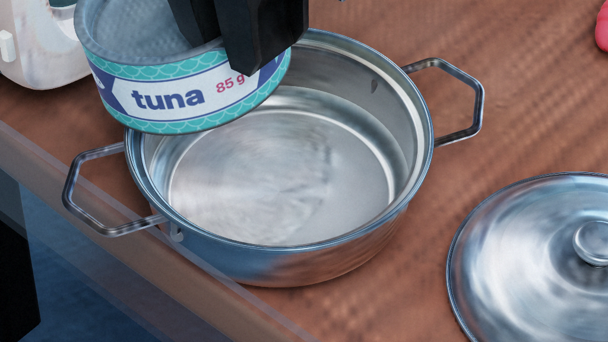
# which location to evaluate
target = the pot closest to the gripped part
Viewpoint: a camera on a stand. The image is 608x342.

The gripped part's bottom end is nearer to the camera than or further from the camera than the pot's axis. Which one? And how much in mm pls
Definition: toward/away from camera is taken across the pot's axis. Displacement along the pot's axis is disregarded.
further, 20.4 mm

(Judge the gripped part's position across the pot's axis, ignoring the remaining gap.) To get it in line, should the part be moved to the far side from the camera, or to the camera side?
To the camera side, 20.4 mm.

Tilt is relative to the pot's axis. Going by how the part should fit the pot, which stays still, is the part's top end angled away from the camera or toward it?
The top end is angled 6 degrees away from the camera.

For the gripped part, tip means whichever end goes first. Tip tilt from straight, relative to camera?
6° toward the camera.

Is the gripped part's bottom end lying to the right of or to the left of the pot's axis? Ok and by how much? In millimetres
left, 26.8 mm

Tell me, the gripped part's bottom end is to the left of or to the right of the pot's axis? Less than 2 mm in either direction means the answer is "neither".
left

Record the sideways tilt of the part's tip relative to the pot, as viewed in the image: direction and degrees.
Right, 13°

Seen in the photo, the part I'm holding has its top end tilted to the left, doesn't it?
Yes

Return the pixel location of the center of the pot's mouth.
[279, 131]

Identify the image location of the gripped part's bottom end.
[196, 71]

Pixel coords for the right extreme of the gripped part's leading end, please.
[292, 53]

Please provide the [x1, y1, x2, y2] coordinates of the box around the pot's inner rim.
[129, 27, 427, 245]

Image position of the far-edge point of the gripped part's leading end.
[198, 11]

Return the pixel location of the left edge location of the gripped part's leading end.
[101, 89]

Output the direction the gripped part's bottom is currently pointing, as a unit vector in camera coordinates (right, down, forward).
[0.21, 0.72, 0.67]

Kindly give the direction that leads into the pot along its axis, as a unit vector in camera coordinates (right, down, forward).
[-0.01, 0.67, 0.75]

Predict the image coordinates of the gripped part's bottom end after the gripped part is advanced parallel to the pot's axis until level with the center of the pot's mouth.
[197, 88]

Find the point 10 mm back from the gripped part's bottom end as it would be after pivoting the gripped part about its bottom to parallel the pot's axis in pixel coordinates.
[195, 49]
